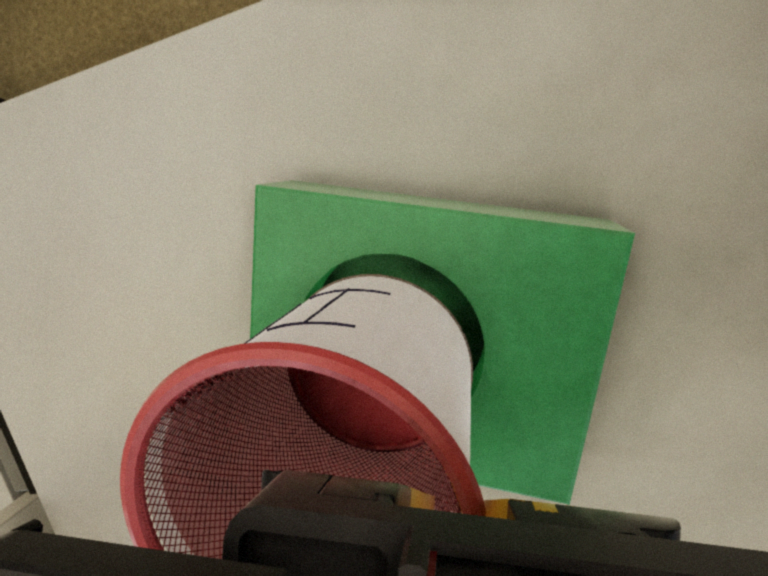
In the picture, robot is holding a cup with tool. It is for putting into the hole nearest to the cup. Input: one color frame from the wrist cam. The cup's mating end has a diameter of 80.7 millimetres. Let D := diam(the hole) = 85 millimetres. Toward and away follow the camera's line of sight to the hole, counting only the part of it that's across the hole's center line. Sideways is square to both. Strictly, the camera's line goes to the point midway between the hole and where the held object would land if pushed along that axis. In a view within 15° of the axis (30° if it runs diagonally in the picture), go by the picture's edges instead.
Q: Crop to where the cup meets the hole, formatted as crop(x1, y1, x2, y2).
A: crop(190, 110, 600, 520)
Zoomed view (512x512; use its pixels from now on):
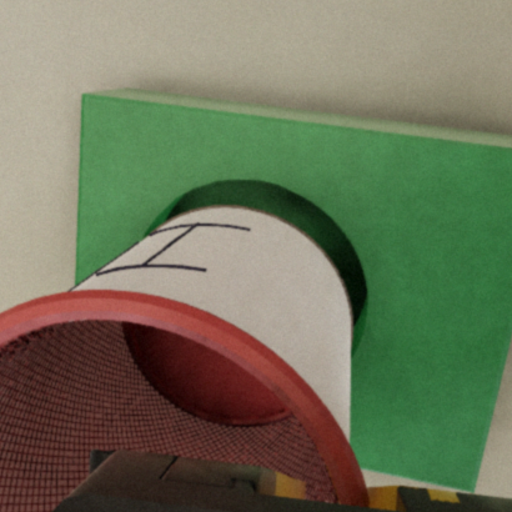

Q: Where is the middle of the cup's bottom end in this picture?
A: (232, 319)

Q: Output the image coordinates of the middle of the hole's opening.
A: (244, 298)

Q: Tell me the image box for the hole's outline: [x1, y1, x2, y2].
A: [130, 179, 367, 407]

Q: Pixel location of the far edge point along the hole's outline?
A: (195, 391)

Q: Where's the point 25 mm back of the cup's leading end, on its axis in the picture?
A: (215, 352)

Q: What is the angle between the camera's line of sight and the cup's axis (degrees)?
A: 26 deg

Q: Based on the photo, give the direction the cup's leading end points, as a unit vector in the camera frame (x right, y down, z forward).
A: [0.20, -0.25, 0.95]

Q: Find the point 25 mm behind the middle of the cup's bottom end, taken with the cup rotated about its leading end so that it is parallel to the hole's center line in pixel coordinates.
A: (215, 352)

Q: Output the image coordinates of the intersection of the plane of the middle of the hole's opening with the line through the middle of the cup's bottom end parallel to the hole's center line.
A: (239, 307)

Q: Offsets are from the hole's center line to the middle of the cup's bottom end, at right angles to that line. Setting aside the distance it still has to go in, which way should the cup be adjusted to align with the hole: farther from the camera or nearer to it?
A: Nearer

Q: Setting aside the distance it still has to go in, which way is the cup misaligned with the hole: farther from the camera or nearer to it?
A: Farther
